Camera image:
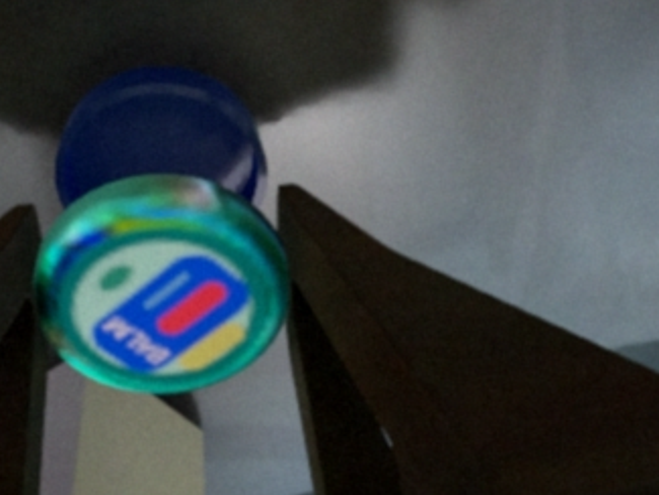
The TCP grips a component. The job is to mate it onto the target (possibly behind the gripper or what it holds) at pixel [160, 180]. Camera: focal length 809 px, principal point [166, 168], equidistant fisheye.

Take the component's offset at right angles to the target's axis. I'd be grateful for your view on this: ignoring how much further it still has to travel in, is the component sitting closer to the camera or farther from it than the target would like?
farther
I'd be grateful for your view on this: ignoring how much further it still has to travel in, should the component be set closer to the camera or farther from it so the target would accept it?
closer
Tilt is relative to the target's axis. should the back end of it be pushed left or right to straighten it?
left
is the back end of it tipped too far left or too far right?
right
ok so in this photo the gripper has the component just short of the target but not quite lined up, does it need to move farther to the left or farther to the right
farther to the left
